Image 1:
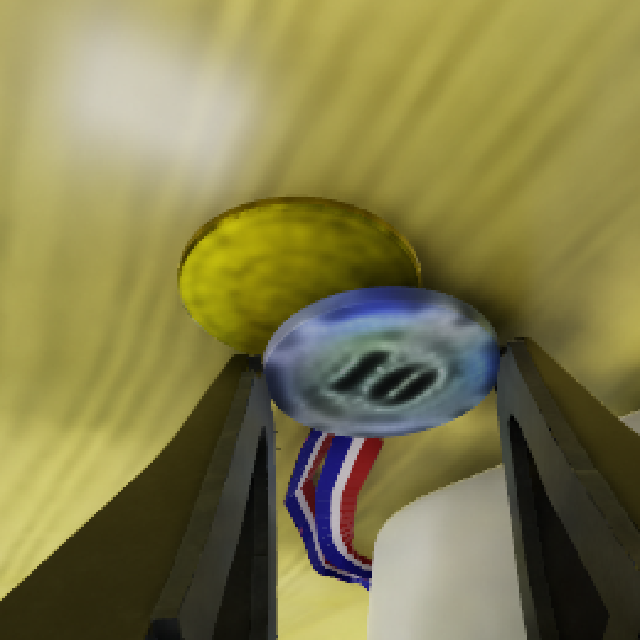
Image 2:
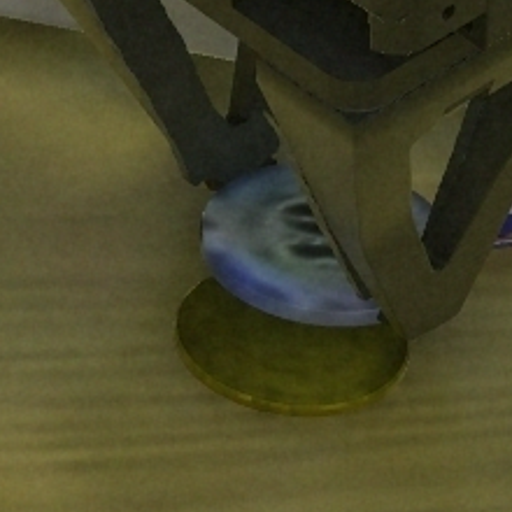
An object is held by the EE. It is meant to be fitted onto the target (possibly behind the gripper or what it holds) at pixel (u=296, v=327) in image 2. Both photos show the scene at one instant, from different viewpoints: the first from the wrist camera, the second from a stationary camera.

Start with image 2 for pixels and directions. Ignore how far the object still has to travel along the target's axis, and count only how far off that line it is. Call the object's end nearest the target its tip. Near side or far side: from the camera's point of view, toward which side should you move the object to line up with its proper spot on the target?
Near side
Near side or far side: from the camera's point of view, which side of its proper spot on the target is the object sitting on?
Far side
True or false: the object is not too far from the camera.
False
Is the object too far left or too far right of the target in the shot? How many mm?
Right, 3 mm
